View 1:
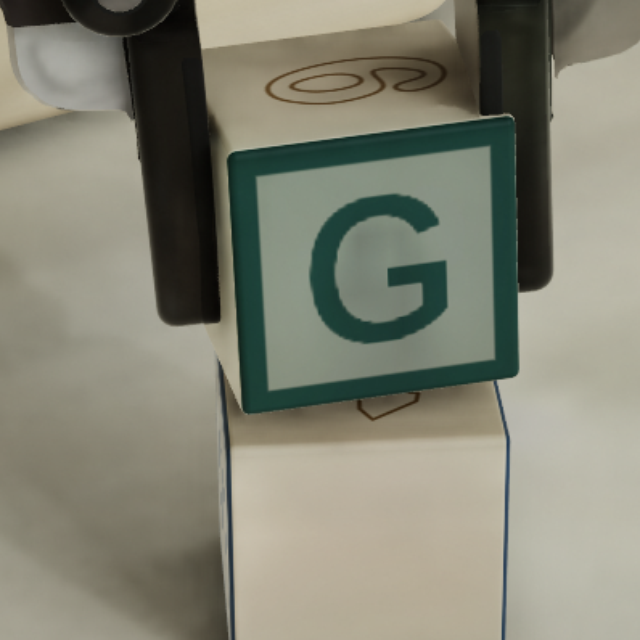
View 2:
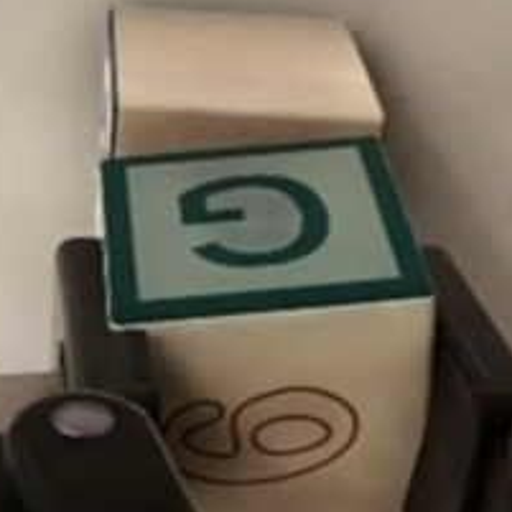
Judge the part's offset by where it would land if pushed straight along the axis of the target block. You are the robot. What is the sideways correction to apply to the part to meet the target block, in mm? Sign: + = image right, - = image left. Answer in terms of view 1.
+1 mm
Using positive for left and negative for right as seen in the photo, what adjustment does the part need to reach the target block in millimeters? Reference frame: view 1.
-1 mm
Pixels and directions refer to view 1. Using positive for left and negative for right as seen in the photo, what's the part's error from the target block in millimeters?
+1 mm
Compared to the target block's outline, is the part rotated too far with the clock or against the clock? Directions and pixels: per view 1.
against
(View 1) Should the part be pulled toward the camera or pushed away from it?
pulled
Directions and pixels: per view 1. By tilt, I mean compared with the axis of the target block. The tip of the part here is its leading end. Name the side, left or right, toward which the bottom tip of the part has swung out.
right
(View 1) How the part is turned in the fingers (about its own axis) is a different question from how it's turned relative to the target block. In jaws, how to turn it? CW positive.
+9°
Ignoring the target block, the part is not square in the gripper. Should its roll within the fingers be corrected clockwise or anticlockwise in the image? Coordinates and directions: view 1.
Clockwise
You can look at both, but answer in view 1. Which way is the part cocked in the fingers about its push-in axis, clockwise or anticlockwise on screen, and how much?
anticlockwise, 9°
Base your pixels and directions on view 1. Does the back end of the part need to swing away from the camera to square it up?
No
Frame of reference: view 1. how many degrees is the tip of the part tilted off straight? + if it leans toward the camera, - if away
+4°
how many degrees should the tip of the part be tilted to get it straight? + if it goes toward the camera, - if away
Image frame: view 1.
-4°
